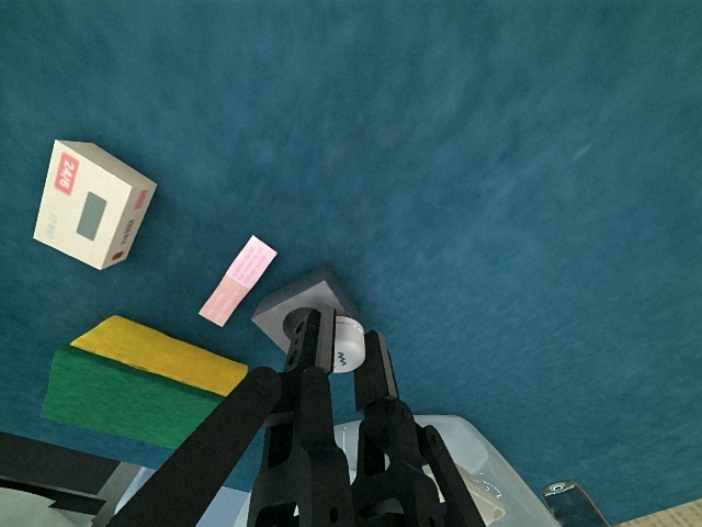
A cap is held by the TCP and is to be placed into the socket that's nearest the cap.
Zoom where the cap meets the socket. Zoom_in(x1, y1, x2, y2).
zoom_in(260, 230, 450, 420)
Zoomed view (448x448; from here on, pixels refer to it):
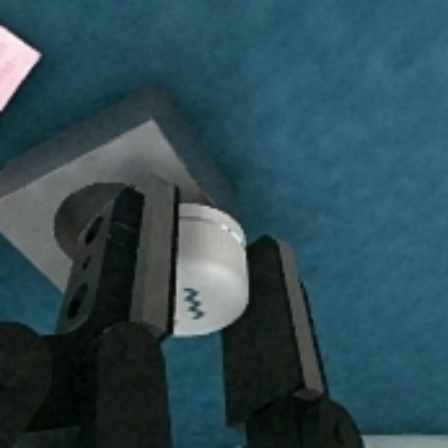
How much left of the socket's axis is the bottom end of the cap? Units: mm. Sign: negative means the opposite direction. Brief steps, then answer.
Leading end at (185, 243), socket at (115, 230)
Gap along the axis ≈ 5.6 mm
Pushed straight in, it lands at (185, 228)
Its miss has a component of 69.8 px right
Scale that way ≈ 3.77 px/mm
Offset = 69.8 / 3.77 = 18.5 mm
Answer: -18.5
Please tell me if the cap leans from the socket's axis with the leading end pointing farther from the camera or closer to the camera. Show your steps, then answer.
If it were straight, the cap would be seen about 44° from end-on
It's seen about 53° from end-on
Its back end leans 53 - 44 = 9° farther from the camera, so its leading end points closer to the camera
Answer: Closer
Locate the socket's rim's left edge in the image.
(53, 226)
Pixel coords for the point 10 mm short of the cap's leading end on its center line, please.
(184, 278)
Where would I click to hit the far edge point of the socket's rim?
(112, 274)
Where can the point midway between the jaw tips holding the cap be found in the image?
(200, 250)
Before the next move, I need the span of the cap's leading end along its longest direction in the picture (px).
119
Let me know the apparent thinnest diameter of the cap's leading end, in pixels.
75
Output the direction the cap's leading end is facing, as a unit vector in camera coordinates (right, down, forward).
[-0.01, -0.56, 0.83]
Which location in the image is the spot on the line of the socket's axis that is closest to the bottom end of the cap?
(112, 246)
